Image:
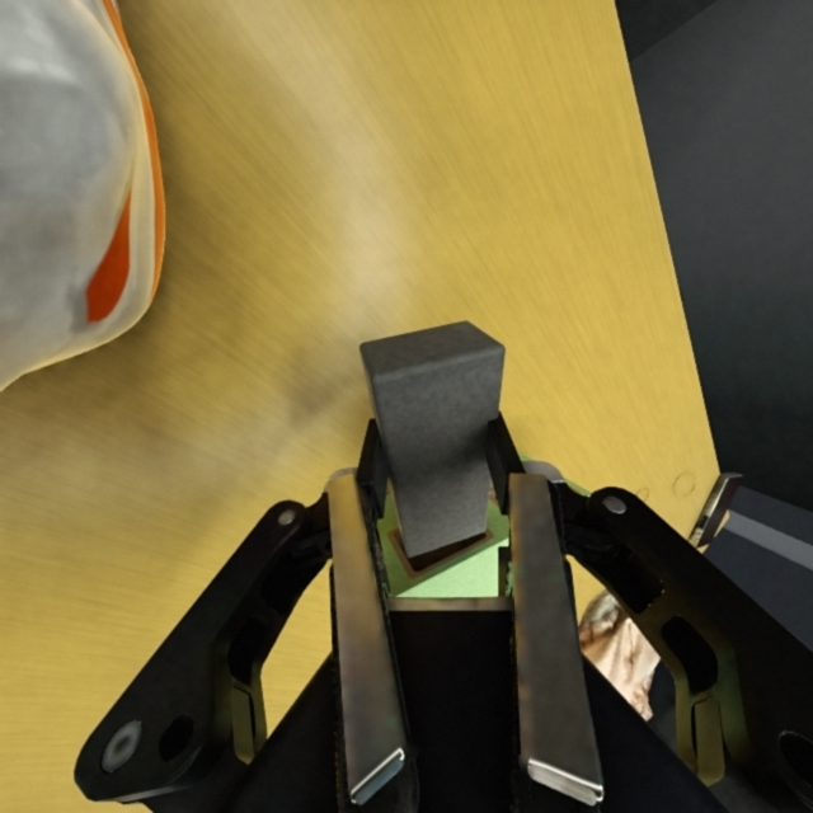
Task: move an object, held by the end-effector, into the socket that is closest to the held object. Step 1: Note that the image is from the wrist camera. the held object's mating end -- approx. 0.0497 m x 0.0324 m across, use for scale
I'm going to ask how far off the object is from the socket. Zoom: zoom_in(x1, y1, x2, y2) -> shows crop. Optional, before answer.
zoom_in(210, 280, 620, 690)
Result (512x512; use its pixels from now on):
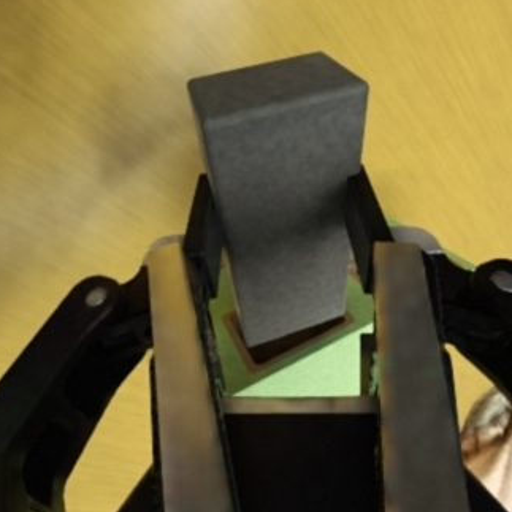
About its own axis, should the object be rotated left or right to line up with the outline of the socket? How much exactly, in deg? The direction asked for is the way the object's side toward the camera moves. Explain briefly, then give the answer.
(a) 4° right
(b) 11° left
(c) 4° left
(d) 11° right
Across its leading end, its midline runs from (239, 318) to (330, 288)
Matched to the socket, that would run from (242, 326) to (326, 281)
So it's rolled about 11° left
=> d
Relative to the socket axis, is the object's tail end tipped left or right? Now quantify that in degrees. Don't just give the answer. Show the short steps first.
Leading end at (286, 303)
50 mm back along its center line: (280, 236)
If it were straight, that would be at (278, 217)
The difference has a component of 0.0 px left
At about 2.29 px/mm, that's 0.0 / 2.29 = 0.0 mm
Its tail end leans asin(0.0 / 50) = 0° that way
=> 0°
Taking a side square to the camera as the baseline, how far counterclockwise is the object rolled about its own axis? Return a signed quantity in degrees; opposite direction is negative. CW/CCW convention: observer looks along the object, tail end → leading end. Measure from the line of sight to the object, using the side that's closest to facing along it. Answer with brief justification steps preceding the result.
Across its leading end, its midline runs from (239, 318) to (330, 288)
Square to the camera, that would run from (237, 305) to (335, 300)
So it's rolled about 16° counterclockwise
=> 16
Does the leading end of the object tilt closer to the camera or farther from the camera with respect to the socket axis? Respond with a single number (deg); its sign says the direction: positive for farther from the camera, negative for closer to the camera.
15
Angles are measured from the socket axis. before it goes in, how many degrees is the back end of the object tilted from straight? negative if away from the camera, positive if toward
+15°
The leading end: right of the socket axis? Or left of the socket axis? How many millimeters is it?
right, 0.5 mm
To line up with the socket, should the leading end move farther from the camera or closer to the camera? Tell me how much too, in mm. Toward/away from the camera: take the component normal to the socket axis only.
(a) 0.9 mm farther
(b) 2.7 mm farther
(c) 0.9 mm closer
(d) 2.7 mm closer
d
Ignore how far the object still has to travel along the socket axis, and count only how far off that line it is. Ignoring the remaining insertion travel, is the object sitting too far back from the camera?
Yes.
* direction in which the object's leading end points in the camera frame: [0.11, 0.80, 0.58]
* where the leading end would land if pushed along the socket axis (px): (287, 314)
